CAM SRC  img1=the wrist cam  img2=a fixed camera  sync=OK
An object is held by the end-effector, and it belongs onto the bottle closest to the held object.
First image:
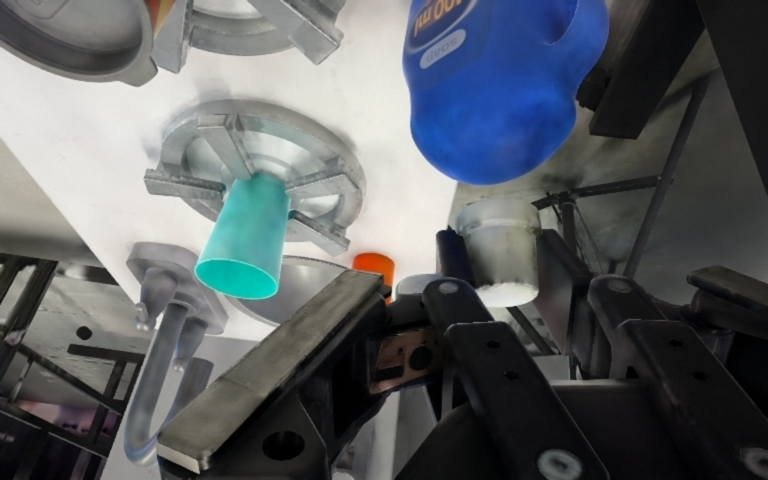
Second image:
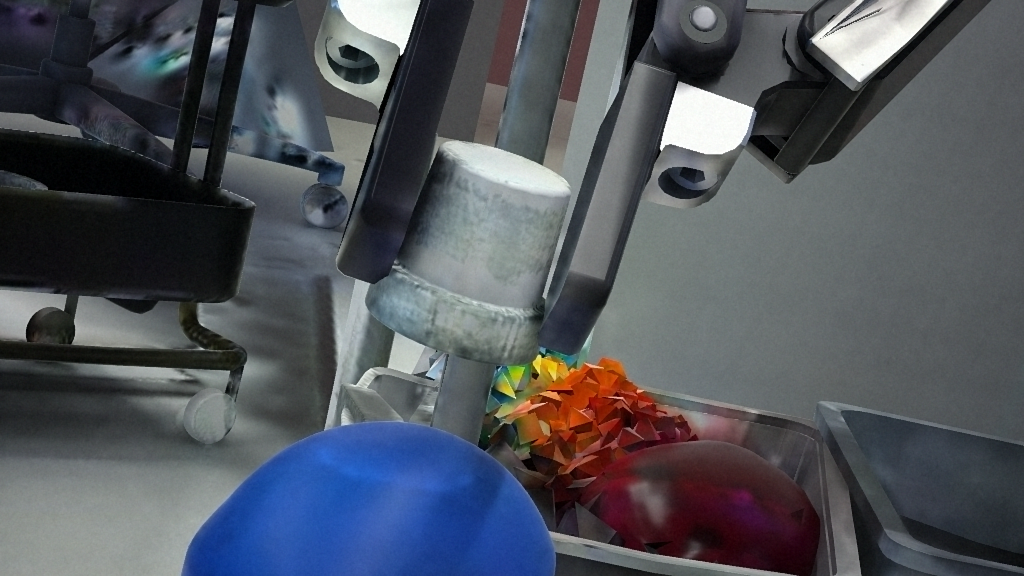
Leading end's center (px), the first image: (496,219)
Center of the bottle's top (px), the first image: (496,168)
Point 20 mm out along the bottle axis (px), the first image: (496,221)
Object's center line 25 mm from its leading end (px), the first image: (503,296)
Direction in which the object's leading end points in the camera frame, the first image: [0.01, -0.89, 0.45]
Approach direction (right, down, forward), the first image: [0.11, -0.84, 0.53]
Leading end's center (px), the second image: (450,329)
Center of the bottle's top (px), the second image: (420,429)
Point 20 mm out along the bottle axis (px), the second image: (450,294)
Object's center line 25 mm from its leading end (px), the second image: (507,164)
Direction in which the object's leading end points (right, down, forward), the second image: [-0.32, 0.92, 0.25]
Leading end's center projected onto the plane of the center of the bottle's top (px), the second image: (425,438)
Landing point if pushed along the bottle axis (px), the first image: (496,178)

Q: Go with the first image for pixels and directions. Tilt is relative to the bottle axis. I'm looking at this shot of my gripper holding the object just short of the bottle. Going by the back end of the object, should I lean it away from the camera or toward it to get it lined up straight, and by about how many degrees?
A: Toward the camera, 6.5°

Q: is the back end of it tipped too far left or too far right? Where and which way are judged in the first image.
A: right

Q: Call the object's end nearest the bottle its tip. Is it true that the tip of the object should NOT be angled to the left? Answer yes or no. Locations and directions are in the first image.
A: yes

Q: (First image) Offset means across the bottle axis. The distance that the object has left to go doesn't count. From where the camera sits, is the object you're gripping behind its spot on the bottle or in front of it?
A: Behind

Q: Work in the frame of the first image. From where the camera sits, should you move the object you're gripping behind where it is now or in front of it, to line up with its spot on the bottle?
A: In front
